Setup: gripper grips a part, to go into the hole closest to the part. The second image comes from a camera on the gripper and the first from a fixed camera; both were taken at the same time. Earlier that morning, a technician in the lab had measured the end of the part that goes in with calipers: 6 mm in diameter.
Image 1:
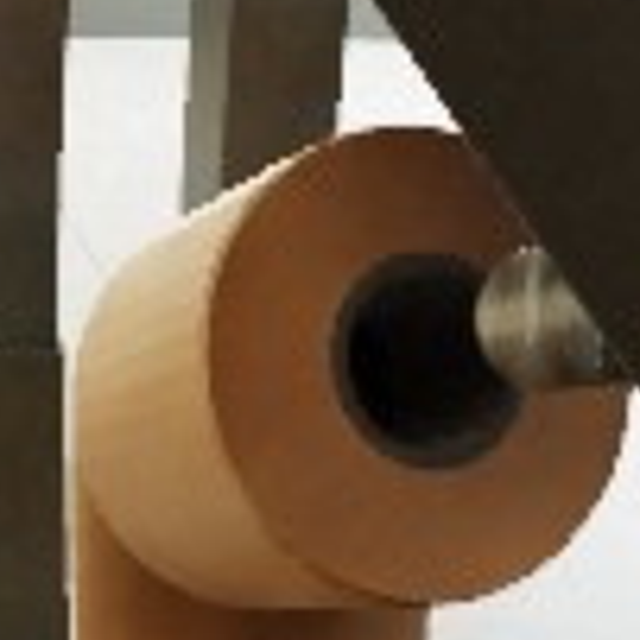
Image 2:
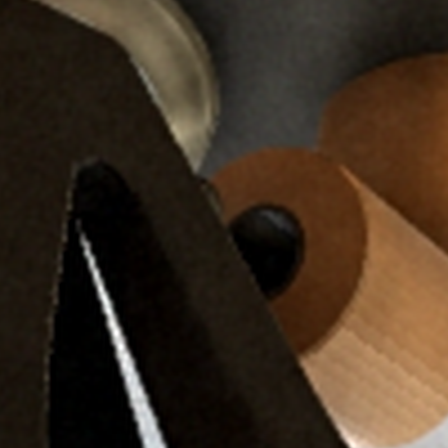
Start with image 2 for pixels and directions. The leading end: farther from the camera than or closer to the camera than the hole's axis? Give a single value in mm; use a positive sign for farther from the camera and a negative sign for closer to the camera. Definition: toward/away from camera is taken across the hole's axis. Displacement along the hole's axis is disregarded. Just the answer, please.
-1

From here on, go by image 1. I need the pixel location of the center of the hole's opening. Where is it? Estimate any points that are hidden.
(431, 360)

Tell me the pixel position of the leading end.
(520, 324)

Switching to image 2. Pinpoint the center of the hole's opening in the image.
(257, 253)

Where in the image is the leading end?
(203, 218)

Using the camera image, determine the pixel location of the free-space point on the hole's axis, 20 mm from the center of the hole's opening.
(123, 158)

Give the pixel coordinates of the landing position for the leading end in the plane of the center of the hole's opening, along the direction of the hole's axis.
(259, 257)

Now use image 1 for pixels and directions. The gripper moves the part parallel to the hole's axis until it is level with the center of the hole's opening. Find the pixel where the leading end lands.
(426, 350)

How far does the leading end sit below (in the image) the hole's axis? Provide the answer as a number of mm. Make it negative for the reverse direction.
-1

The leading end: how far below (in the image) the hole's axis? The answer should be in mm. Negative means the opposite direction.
-1

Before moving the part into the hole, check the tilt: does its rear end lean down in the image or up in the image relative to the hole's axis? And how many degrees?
Down, 4 degrees
